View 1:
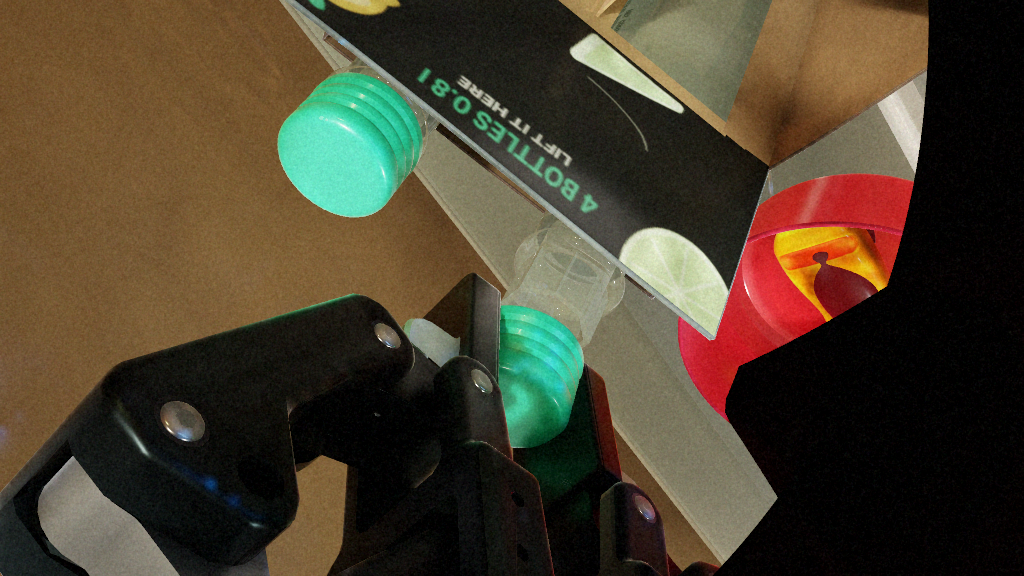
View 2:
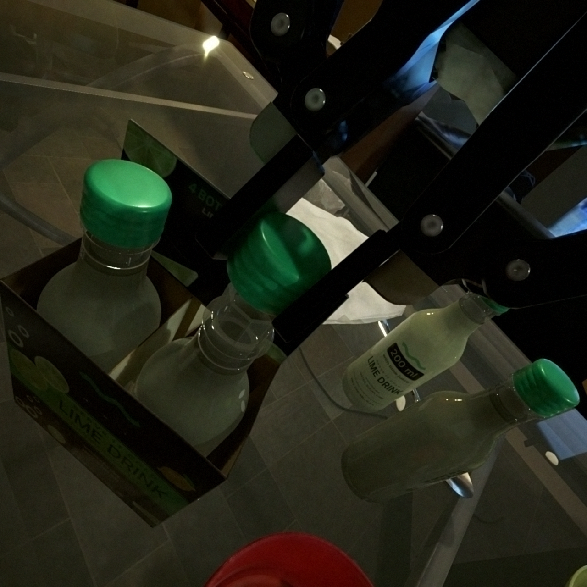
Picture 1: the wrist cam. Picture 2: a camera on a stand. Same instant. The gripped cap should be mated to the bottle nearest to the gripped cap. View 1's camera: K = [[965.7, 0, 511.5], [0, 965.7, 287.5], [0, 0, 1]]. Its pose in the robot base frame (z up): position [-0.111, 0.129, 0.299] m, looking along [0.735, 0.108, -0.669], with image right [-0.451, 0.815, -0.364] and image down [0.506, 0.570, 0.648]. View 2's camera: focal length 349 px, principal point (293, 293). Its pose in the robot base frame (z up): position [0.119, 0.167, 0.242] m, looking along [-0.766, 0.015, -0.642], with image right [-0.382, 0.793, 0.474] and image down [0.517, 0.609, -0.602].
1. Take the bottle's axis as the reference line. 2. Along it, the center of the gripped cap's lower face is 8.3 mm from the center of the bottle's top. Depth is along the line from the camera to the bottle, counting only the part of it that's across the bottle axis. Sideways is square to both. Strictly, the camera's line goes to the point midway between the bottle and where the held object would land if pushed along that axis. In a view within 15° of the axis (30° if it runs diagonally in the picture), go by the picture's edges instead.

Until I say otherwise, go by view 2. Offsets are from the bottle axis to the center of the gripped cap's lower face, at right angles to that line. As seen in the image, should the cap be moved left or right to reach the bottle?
Right
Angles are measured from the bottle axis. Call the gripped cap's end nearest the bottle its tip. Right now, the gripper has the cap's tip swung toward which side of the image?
Left
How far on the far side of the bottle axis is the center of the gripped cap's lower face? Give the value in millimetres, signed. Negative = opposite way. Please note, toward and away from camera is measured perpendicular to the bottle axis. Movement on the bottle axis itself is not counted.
-0.6
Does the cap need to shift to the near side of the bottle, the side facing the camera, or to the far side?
far
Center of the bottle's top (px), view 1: (544, 322)
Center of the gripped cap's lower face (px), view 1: (523, 347)
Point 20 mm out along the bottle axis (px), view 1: (509, 391)
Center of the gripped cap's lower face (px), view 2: (264, 280)
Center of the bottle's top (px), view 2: (258, 298)
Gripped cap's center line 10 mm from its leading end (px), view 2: (283, 260)
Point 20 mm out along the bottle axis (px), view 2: (287, 256)
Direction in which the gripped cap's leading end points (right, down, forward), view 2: [-0.58, 0.56, 0.60]
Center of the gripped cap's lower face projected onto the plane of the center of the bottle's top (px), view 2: (253, 297)
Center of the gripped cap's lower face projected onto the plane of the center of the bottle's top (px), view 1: (537, 320)
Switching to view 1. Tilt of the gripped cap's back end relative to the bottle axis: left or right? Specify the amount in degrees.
6.9° right
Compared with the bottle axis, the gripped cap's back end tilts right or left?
Right
